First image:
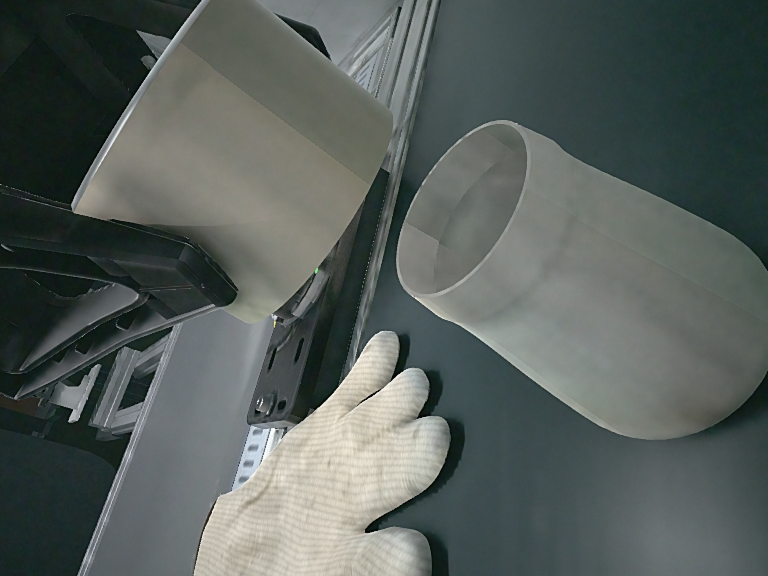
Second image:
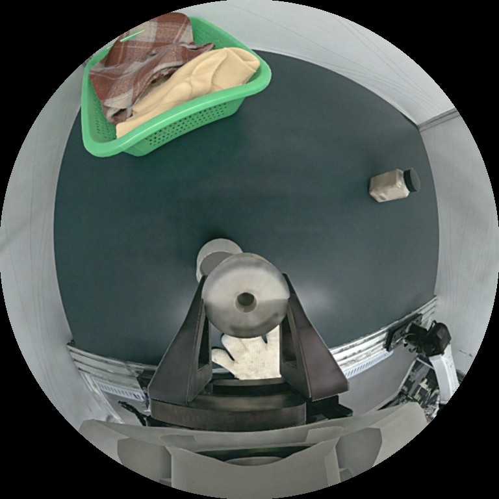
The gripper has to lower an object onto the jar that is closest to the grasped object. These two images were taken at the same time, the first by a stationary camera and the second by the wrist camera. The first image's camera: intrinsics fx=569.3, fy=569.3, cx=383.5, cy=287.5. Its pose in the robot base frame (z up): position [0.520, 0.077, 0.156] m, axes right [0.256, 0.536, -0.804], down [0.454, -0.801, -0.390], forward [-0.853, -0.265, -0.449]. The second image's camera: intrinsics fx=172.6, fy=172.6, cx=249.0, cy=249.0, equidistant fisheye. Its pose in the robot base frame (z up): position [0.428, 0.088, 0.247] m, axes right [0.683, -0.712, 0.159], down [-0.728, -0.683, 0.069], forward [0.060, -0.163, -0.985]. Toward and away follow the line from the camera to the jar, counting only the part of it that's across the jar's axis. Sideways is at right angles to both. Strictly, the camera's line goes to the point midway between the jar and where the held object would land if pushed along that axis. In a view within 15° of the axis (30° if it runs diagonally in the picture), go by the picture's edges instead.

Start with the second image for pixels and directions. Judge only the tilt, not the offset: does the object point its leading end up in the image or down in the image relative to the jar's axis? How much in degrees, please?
down, 1°
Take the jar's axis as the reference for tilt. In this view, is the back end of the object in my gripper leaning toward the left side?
Yes
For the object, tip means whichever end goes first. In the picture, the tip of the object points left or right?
right
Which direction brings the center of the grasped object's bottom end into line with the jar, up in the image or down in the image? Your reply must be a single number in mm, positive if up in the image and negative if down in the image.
2
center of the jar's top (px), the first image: (455, 208)
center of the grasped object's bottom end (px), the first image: (311, 212)
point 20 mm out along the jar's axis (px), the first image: (387, 166)
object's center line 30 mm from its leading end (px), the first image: (172, 118)
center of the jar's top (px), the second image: (220, 274)
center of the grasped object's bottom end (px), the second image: (245, 285)
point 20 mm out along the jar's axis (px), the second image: (220, 280)
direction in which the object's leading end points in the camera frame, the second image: [-0.03, -0.06, 1.00]
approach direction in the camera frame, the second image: [-0.16, -0.07, 0.98]
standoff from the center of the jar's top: 33 mm
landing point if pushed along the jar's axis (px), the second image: (240, 276)
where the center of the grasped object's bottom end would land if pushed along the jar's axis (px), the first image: (438, 278)
